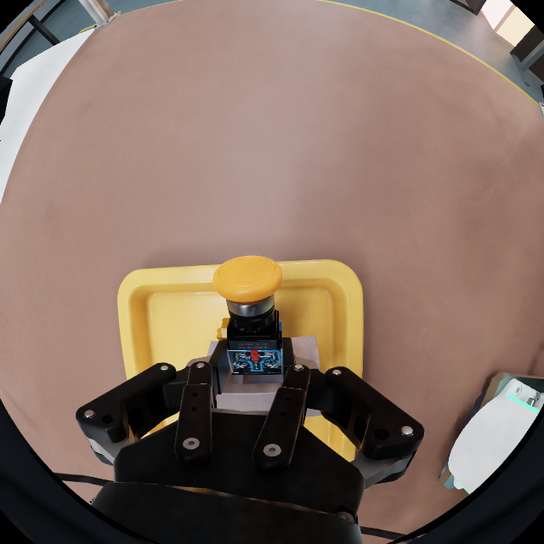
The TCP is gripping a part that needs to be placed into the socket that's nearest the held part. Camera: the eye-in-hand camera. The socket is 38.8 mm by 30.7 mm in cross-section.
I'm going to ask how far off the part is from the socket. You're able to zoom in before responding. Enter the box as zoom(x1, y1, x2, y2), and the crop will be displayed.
zoom(160, 240, 350, 430)
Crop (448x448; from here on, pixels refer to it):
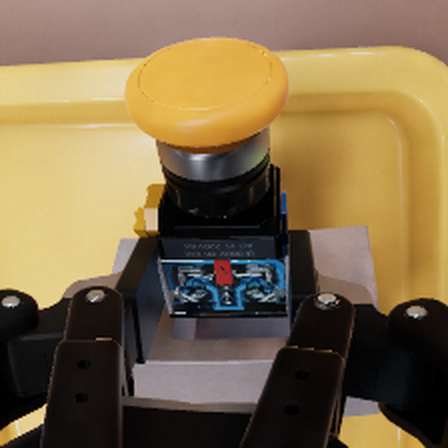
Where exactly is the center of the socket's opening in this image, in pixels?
(233,301)
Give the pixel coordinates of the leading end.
(231,282)
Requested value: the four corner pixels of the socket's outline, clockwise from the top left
(182,268), (290,263), (291,336), (172,339)
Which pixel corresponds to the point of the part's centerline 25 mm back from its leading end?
(224,228)
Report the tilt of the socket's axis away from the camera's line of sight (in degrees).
37
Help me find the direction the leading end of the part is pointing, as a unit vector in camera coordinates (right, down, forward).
[0.05, 0.85, 0.52]
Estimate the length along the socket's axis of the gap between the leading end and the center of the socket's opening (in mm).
15.8
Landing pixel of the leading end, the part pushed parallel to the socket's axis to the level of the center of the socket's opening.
(239,310)
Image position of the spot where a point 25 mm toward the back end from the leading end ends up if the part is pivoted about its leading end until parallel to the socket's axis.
(218,230)
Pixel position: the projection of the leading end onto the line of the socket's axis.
(226,272)
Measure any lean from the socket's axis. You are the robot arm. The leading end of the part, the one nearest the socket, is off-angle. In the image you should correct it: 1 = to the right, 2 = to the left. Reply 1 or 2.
1
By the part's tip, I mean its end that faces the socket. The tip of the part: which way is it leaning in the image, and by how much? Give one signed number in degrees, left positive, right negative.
4°
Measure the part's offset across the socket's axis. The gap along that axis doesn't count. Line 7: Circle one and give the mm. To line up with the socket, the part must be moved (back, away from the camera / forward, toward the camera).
Back, away from the camera, 4.5 mm
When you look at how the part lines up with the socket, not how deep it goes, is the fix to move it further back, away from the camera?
Yes
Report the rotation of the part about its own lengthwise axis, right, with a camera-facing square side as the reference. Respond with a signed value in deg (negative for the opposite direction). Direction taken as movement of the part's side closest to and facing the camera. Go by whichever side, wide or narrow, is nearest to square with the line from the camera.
-9
